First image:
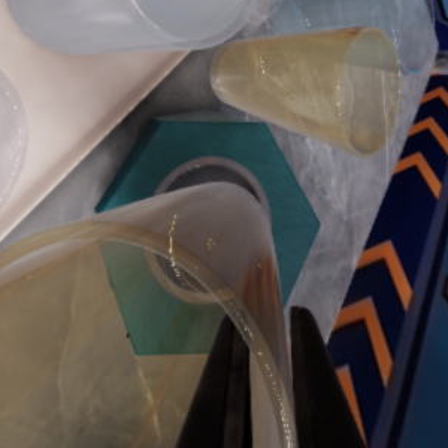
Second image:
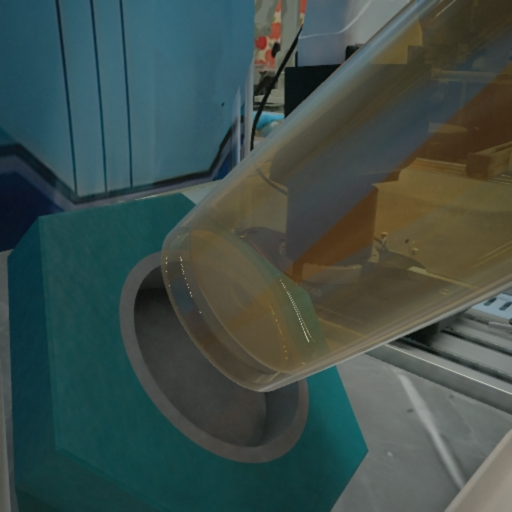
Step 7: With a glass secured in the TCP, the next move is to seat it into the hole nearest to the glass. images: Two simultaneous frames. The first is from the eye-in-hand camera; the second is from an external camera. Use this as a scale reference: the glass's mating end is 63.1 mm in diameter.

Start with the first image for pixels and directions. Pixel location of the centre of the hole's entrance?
x=208, y=224
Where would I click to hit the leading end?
x=219, y=238
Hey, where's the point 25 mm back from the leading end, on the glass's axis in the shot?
x=209, y=254
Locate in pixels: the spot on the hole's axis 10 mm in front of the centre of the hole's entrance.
x=207, y=227
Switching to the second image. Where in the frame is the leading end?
x=227, y=306
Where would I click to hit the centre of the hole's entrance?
x=223, y=346
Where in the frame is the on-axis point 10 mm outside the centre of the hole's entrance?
x=243, y=330
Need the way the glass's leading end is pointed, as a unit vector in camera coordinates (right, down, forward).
[-0.77, 0.53, 0.37]
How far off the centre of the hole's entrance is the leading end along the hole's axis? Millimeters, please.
9.6 mm
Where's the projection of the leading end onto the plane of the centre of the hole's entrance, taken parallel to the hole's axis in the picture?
x=208, y=322
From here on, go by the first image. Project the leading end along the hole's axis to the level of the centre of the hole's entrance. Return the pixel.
x=220, y=235
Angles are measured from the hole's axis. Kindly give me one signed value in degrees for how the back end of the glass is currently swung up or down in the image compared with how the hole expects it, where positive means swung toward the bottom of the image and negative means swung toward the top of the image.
+6°
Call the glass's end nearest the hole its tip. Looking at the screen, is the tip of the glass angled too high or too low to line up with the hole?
Too high
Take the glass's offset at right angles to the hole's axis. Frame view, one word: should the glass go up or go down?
up
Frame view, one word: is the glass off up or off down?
down
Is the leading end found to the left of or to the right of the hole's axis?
right
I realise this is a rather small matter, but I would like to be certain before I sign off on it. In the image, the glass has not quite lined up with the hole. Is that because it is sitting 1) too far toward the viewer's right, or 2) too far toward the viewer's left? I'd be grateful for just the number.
1
